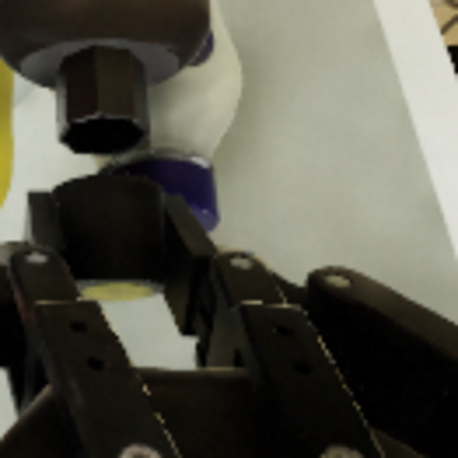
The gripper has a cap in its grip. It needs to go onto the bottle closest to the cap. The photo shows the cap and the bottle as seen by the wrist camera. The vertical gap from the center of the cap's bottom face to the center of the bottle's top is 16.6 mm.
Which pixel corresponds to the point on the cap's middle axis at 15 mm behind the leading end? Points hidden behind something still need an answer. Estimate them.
(107, 249)
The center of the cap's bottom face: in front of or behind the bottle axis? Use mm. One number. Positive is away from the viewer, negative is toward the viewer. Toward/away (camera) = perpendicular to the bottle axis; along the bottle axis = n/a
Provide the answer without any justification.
4
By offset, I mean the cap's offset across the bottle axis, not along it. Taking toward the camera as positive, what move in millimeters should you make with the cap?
4 mm
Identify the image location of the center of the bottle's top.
(103, 136)
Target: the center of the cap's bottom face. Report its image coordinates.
(105, 196)
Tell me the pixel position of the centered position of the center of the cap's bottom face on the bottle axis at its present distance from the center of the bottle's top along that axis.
(106, 190)
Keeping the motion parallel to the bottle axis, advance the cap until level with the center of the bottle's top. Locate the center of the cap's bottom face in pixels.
(102, 142)
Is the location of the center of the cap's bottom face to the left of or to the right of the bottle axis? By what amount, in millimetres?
0 mm
